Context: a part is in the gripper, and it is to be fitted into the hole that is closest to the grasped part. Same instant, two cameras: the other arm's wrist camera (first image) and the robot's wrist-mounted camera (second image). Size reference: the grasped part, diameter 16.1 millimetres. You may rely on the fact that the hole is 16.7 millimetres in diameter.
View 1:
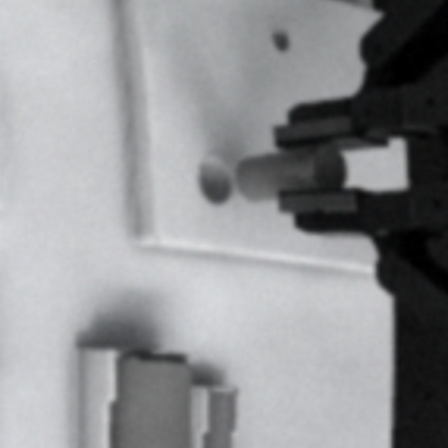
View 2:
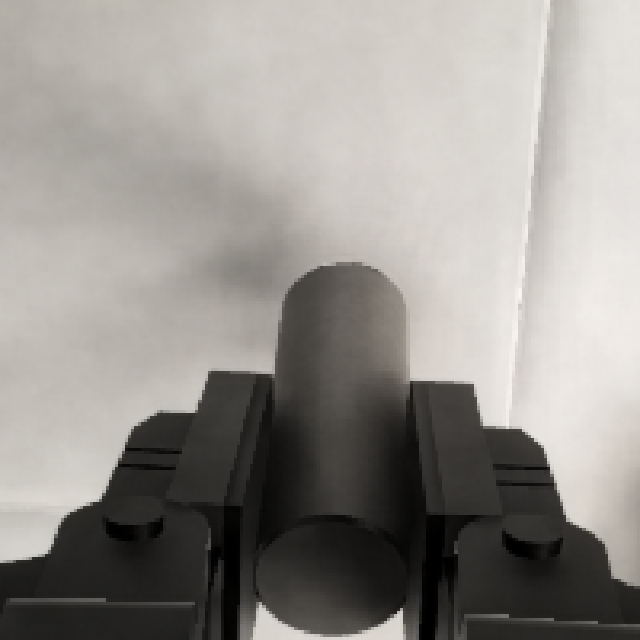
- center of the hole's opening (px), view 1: [215, 180]
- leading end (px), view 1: [252, 180]
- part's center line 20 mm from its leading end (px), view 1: [282, 175]
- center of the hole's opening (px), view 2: [344, 320]
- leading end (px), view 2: [344, 316]
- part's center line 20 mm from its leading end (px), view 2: [340, 408]
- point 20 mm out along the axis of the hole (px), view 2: [342, 379]
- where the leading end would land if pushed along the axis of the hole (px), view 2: [345, 278]
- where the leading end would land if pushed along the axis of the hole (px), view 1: [226, 182]

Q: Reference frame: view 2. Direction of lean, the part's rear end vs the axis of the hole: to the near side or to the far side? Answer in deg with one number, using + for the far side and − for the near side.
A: 11

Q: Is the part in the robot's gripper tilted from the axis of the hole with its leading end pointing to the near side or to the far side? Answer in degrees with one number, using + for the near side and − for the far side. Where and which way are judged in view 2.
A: 11

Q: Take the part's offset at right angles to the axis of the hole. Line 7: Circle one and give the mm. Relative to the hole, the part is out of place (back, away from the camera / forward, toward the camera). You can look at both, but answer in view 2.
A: Forward, toward the camera, 6.1 mm

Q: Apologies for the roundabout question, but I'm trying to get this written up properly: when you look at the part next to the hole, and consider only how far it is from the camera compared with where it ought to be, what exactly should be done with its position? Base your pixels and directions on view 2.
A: Move it farther from the camera

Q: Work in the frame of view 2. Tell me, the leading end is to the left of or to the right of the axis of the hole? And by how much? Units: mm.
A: 0.0 mm

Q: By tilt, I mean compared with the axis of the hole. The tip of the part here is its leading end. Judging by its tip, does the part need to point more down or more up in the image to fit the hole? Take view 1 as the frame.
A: up

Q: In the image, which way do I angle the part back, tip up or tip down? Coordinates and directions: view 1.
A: Tip up

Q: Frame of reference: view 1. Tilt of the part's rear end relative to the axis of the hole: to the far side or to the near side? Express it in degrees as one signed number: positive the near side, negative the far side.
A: 10
